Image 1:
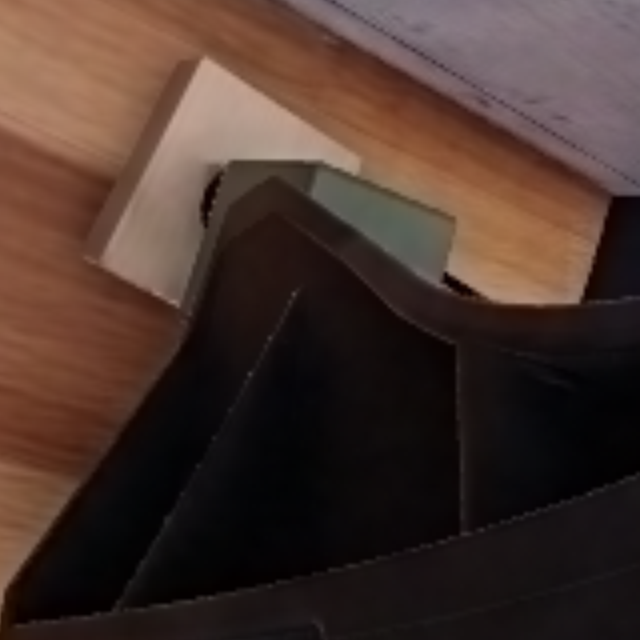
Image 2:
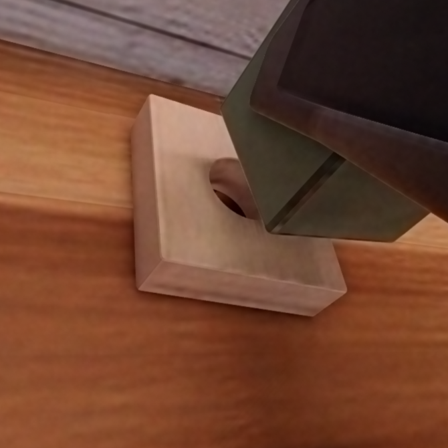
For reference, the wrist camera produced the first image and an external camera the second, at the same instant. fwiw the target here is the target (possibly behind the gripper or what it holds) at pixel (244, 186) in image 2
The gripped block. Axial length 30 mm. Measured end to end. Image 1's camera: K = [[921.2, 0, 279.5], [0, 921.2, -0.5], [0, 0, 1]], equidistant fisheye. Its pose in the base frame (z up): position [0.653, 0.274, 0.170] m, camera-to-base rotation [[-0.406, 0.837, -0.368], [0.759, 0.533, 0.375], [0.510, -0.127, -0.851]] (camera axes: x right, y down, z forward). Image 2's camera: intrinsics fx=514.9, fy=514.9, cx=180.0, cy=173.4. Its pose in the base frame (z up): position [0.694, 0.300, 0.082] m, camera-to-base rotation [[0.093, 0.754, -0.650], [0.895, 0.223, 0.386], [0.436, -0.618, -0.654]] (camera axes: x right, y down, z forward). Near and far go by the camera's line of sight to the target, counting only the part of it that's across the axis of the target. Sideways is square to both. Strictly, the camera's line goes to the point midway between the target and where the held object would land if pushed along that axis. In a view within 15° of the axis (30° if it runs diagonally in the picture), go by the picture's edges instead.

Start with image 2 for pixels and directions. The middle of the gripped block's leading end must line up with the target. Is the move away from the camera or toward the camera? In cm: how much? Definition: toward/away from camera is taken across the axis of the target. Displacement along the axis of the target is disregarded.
Away, 0.5 cm
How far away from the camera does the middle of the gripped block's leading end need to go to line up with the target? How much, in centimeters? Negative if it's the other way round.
0.5
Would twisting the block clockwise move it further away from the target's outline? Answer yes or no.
No
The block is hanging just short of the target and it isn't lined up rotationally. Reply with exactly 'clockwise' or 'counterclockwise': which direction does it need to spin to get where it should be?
clockwise
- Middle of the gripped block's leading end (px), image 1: (270, 262)
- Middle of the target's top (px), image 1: (241, 208)
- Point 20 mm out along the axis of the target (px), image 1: (296, 216)
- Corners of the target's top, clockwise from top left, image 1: (203, 54), (364, 157), (279, 351), (98, 264)
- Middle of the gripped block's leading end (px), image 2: (302, 175)
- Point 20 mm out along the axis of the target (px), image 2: (299, 122)
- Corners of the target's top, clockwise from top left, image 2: (148, 92), (299, 138), (351, 292), (162, 258)
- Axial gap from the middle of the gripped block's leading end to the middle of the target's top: 1.5 cm
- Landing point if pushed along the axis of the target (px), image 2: (259, 220)
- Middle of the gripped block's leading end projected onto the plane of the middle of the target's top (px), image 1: (230, 253)
